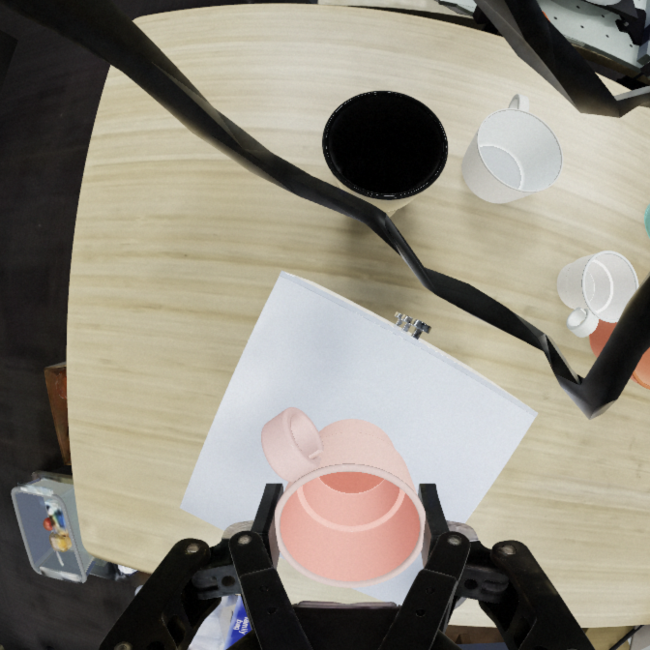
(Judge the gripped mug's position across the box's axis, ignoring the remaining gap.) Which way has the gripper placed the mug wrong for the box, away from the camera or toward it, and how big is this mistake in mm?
Toward the camera, 10.9 mm.
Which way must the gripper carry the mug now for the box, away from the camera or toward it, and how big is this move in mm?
Away from the camera, 10.9 mm.
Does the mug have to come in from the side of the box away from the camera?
No
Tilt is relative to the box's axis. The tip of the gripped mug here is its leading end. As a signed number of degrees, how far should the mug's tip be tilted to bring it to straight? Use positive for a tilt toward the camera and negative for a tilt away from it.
-5.4°
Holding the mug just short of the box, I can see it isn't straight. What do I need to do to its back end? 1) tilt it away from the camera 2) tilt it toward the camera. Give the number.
2
